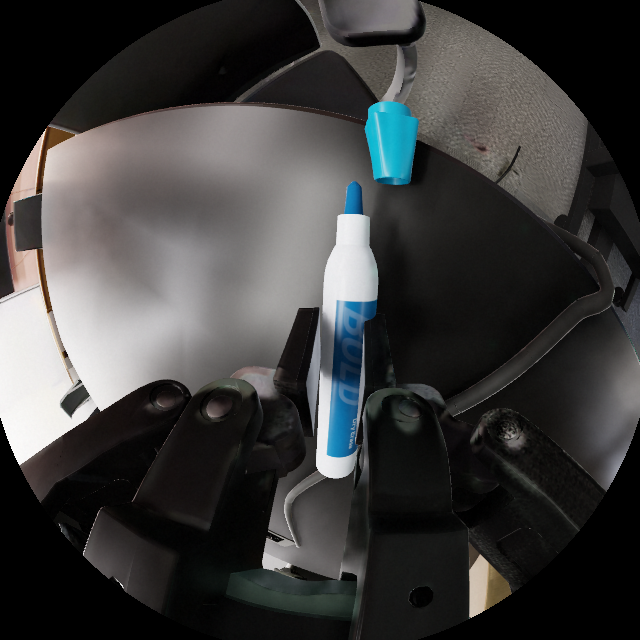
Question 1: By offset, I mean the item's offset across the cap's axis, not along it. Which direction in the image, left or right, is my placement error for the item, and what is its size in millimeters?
Left, 12 mm
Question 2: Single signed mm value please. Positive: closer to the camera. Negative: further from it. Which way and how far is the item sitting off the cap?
5
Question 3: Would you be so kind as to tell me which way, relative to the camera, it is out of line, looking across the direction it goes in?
Toward the camera
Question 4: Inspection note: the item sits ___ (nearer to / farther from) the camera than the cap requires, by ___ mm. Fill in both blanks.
Nearer to, 5 mm
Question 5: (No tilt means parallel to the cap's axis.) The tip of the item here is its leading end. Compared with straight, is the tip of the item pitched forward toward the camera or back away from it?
The tip is pitched back away from the camera.
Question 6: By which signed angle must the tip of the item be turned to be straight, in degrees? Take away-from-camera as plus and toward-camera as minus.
-7°
